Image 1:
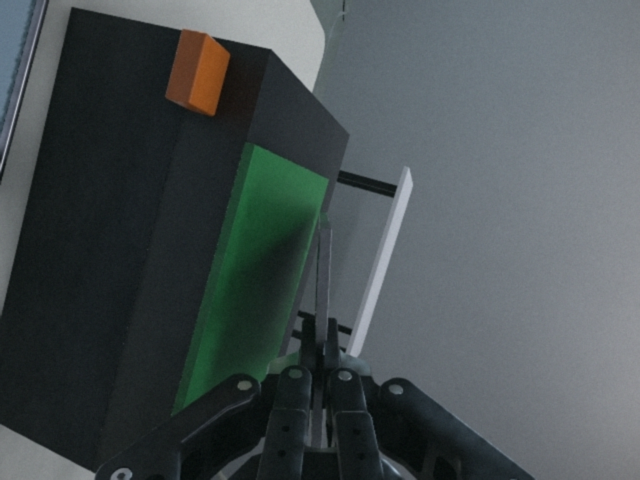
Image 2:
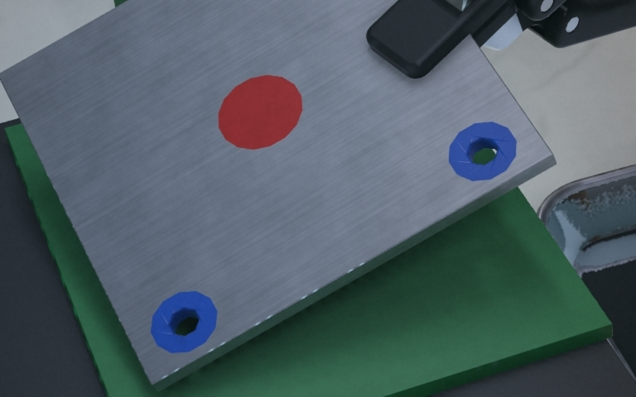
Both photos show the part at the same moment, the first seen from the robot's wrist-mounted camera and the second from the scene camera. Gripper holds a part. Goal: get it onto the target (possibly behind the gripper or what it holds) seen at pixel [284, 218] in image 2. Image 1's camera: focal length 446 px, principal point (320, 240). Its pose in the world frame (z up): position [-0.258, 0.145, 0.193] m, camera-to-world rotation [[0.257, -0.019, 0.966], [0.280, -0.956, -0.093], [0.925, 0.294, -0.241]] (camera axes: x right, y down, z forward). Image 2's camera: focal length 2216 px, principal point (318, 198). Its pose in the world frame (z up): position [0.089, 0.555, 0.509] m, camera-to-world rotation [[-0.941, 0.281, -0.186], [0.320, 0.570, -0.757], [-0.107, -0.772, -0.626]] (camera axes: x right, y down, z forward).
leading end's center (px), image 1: (314, 324)
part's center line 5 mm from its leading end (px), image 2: (260, 111)
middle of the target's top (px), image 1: (263, 301)

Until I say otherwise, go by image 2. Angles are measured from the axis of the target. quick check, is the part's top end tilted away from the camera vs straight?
no

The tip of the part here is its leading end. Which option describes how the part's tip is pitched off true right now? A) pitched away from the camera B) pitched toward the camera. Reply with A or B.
A

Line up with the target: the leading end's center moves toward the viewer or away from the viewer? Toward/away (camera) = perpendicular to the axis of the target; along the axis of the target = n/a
toward

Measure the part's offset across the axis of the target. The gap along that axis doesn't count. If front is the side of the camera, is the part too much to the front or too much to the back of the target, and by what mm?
Too much to the back, 2.5 mm.
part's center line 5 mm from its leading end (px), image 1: (323, 325)

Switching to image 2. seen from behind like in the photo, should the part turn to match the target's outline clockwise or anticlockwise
clockwise

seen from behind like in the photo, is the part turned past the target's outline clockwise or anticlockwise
anticlockwise
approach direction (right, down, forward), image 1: [-0.92, -0.29, 0.24]

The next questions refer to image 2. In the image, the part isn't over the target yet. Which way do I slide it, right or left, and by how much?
Right, 1.3 mm

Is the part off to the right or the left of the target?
It's off to the left.
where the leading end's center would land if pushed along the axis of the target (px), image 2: (279, 213)
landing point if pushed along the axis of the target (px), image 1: (262, 305)
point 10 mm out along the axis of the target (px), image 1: (278, 306)
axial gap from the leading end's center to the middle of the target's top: 32.9 mm
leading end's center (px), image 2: (265, 121)

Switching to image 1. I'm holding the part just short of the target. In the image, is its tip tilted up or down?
Down
